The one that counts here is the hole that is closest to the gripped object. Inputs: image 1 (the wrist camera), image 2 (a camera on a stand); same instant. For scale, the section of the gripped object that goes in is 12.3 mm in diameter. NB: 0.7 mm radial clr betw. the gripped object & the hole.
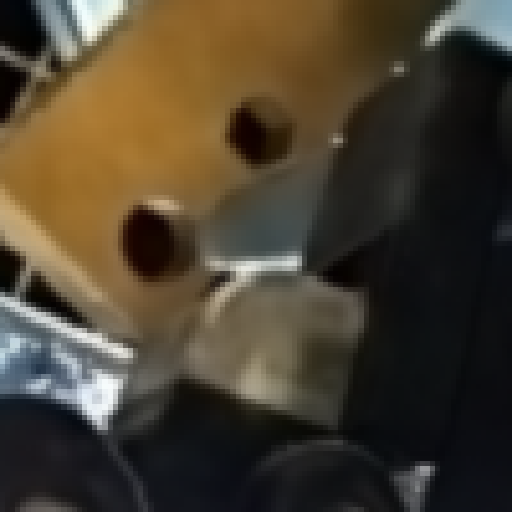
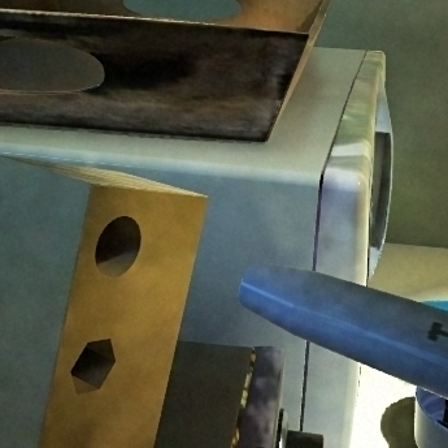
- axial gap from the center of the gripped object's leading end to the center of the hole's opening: 3.33 cm
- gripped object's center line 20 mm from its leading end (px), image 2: (345, 317)
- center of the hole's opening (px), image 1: (160, 241)
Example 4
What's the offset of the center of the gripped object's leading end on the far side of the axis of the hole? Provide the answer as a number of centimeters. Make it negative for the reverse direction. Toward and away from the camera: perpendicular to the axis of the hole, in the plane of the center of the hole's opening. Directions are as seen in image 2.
0.08
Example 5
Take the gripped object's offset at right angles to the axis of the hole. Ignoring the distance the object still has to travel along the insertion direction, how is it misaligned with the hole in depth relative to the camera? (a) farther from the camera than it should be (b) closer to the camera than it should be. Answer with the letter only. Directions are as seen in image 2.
a
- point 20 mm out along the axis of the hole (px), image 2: (191, 273)
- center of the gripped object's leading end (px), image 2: (250, 283)
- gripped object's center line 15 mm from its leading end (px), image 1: (263, 227)
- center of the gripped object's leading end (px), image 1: (224, 237)
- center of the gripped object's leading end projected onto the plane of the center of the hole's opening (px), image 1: (149, 243)
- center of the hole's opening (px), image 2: (119, 247)
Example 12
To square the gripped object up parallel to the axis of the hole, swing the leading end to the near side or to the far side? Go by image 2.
far side
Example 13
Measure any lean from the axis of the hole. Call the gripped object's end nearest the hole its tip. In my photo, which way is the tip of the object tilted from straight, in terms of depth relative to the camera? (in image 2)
Toward the camera
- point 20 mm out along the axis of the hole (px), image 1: (203, 238)
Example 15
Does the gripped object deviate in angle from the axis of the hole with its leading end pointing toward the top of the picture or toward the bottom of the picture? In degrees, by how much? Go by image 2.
0°
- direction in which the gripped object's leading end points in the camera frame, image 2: [-0.86, -0.26, 0.45]
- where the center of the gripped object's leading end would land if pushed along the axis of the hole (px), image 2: (124, 240)
